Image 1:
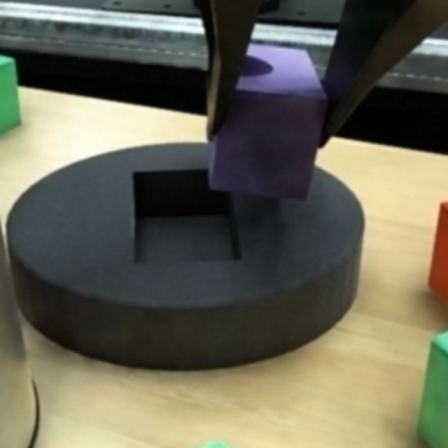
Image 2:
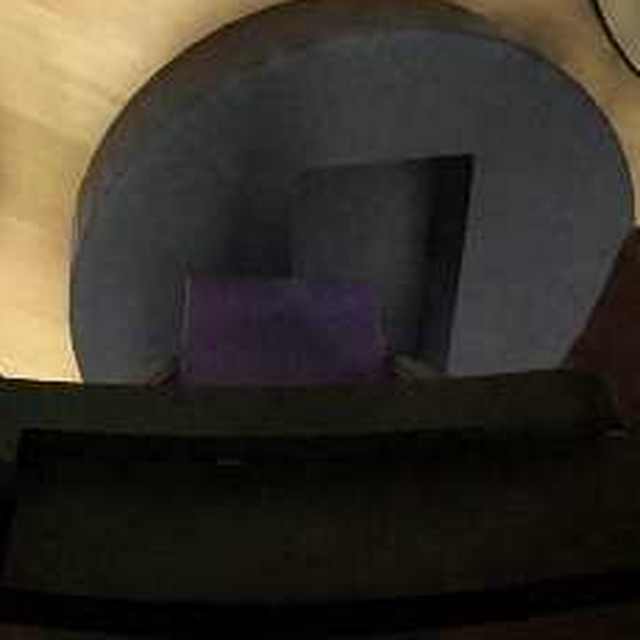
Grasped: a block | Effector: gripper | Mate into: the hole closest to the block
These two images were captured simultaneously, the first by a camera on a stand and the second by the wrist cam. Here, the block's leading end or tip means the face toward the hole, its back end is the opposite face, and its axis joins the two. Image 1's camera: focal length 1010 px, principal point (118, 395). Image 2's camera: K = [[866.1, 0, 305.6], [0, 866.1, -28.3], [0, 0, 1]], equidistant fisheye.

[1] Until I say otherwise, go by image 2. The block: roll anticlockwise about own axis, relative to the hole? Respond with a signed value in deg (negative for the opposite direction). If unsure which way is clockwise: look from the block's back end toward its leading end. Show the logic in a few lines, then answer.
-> Across its leading end, its midline runs from (187, 400) to (350, 403)
Matched to the hole, that would run from (187, 402) to (350, 401)
So it's rolled about 2° clockwise
So: -2

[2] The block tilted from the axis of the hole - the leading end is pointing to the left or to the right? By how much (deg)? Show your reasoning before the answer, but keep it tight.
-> Leading end at (269, 403)
10 mm back along its center line: (271, 436)
If it were straight, that would be at (278, 433)
The difference has a component of 7.9 px to the left
At about 4.69 px/mm, that's 7.9 / 4.69 = 1.7 mm
Its back end leans asin(1.7 / 10) = 10° that way, so its leading end points to the right
So: 10 deg right

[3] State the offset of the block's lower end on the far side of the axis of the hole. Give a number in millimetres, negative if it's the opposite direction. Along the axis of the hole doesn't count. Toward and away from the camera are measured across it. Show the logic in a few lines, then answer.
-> Image 2: leading end at (269, 403), hole at (376, 310)
Image 1: leading end at (252, 162), hole at (182, 212)
Let g be the gap along the axis, d the offset away from image 2's camera, and s the offset to the right in image 2
s ≈ -30.4 mm
In image 2 it looks 8.7 mm out along the axis: 0.65 g + 0.76 d + 0.09 s = 8.7
In image 1 it looks 18.7 mm out along the axis: 0.89 g + 0.42 d - 0.15 s = 18.7
Solving: g = 14.7 mm, d = 2.4 mm
So: 2.4

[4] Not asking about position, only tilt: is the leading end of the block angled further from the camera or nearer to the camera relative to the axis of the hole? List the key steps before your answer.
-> Leading end at (269, 403)
10 mm back along its center line: (271, 436)
If it were straight, that would be at (278, 433)
The difference has a component of 1.3 px further from the camera
At about 3.21 px/mm, that's 1.3 / 3.21 = 0.4 mm
Its back end leans asin(0.4 / 10) = 2° that way, so its leading end points nearer to the camera
So: Nearer
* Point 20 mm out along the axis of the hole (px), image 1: (182, 164)
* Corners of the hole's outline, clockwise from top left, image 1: (132, 171), (228, 168), (242, 259), (130, 263)
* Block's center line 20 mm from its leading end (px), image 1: (261, 112)
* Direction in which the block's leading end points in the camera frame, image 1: [-0.10, 0.85, 0.52]
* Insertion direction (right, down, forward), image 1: [0.05, 0.80, 0.60]
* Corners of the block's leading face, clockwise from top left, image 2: (187, 273), (370, 277), (333, 498), (188, 497)
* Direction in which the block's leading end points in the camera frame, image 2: [-0.07, -0.33, 0.94]
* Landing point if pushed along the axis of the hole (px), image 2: (257, 362)
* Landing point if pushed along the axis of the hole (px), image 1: (251, 196)

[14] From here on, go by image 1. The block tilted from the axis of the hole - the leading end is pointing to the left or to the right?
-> Left

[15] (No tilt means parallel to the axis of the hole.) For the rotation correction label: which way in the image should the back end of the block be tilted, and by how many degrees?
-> Left, 8°

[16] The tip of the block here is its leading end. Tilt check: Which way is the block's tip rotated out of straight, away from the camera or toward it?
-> The tip is rotated 6° toward the camera.

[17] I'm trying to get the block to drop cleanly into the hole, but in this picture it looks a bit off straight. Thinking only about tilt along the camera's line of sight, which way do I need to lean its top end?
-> Toward the camera
